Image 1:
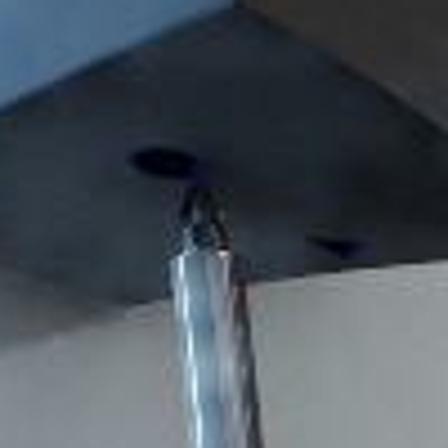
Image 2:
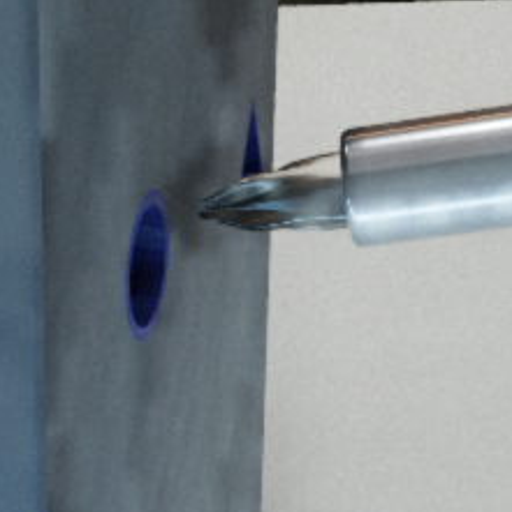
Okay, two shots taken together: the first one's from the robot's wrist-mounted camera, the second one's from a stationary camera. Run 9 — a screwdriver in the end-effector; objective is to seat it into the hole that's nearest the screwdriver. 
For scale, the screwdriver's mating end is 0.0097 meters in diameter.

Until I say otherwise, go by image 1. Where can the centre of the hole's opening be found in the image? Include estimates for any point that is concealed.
(169, 164)
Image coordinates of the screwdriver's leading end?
(197, 184)
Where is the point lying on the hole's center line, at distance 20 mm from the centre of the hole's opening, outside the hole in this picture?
(148, 284)
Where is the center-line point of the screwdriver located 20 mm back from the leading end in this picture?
(212, 307)
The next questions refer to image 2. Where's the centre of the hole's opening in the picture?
(148, 266)
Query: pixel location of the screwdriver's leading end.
(199, 210)
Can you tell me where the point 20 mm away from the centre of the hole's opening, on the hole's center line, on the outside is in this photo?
(387, 289)
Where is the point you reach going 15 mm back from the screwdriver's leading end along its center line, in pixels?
(382, 184)
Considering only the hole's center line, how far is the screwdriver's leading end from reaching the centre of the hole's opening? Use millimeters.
3.8 mm
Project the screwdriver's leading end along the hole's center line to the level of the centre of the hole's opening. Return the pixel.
(155, 206)
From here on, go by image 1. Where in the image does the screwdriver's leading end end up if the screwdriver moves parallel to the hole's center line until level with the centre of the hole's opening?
(201, 162)
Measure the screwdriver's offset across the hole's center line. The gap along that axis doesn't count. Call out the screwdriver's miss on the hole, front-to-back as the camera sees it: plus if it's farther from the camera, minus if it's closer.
-2.6 mm
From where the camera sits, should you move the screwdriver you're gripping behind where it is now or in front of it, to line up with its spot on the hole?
Behind
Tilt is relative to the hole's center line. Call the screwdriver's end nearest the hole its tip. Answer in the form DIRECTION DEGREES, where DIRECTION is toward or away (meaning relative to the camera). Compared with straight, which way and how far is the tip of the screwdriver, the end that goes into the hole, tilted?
away 3
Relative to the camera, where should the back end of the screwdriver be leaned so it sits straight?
Away from the camera
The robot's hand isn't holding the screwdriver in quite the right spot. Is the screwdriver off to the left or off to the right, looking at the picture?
It's off to the right.
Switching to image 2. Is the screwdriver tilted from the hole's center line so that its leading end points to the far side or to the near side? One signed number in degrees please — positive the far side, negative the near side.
-5
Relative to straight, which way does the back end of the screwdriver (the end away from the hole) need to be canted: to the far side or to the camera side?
Camera side
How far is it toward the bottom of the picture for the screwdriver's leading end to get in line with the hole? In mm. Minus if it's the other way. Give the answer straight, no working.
+4.9
